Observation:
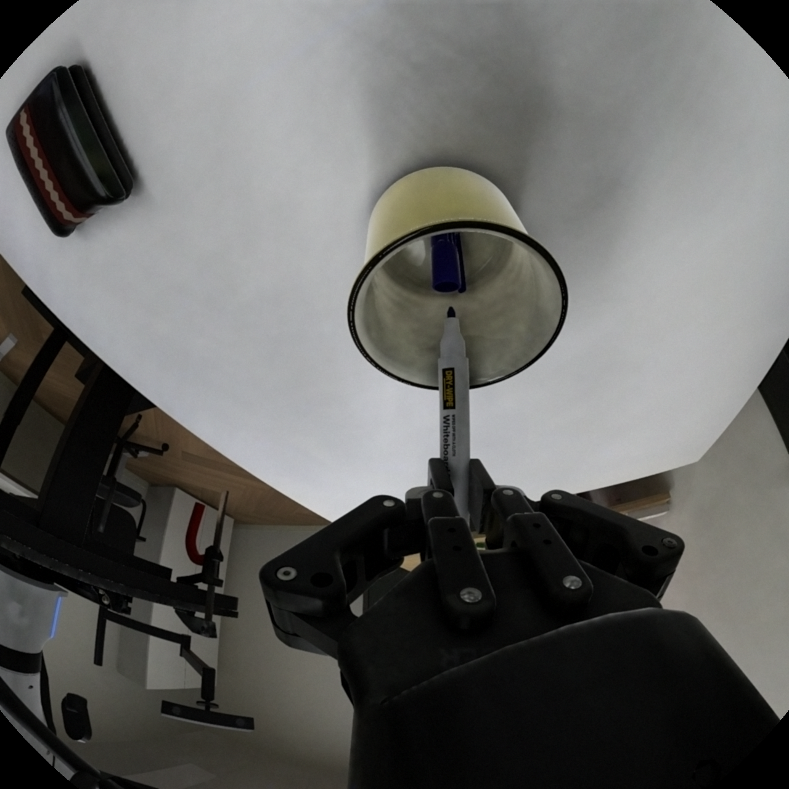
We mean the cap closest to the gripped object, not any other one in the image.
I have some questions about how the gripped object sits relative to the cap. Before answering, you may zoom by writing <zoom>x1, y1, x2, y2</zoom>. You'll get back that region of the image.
<zoom>420, 260, 530, 370</zoom>
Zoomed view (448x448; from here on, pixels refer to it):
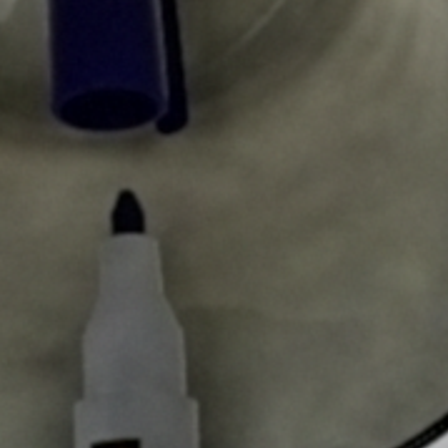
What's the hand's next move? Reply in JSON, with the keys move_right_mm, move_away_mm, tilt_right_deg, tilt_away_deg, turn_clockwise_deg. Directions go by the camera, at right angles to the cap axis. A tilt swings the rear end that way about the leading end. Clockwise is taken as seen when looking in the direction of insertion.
{"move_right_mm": -1.6, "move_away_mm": 1.7, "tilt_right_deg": 0, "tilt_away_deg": 1, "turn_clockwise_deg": 0}
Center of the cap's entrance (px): [109, 109]
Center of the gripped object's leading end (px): [126, 188]
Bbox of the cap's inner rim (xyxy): [59, 88, 158, 129]
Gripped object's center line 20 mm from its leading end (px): [133, 338]
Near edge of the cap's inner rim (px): [107, 88]
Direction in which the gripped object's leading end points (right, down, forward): [0.00, -0.99, 0.13]
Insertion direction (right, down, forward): [-0.01, -0.99, 0.12]
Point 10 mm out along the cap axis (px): [113, 179]
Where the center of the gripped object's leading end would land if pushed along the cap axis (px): [121, 103]
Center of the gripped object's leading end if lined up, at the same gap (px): [114, 194]
